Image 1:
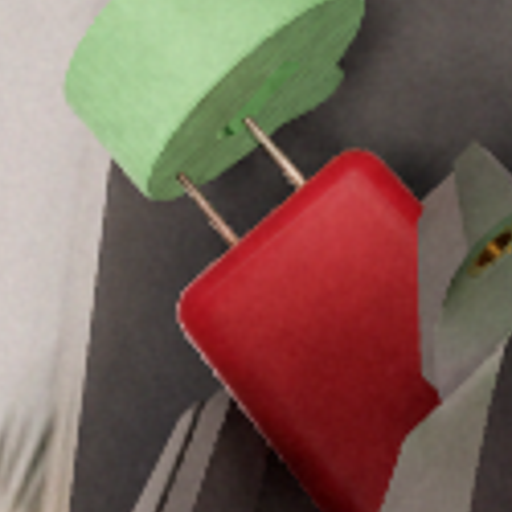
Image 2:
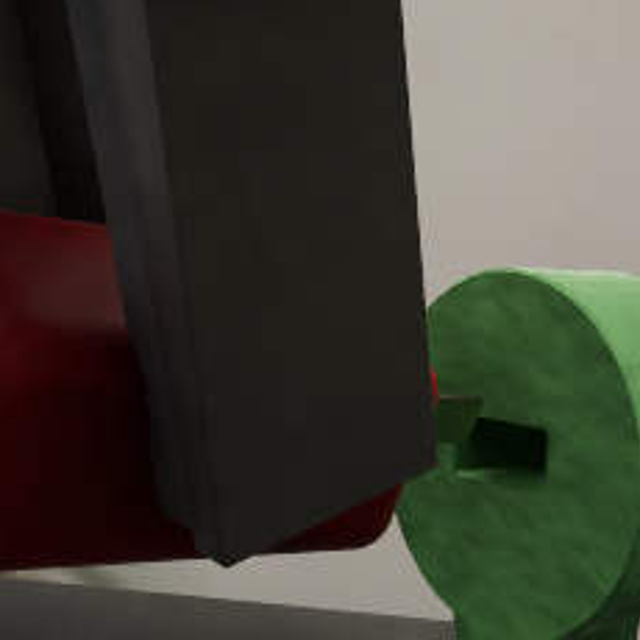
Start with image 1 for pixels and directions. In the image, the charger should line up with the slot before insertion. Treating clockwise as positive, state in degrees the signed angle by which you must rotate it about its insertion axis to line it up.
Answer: -23°
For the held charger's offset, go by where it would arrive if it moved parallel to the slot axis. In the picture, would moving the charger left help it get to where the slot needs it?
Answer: No
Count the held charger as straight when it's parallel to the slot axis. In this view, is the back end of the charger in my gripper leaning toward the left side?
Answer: Yes
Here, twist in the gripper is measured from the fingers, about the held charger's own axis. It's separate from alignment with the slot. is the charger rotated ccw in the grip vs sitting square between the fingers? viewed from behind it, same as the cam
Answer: no
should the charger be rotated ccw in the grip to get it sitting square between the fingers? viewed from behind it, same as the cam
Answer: yes
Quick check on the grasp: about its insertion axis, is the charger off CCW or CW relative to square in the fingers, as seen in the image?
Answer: CW
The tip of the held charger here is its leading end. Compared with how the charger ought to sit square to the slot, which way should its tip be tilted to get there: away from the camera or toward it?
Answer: Toward it
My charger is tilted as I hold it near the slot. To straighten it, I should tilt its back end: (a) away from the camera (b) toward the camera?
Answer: a
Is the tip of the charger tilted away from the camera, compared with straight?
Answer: Yes
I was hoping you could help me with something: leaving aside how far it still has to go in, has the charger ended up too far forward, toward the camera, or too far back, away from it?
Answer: forward
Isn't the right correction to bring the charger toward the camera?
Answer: No
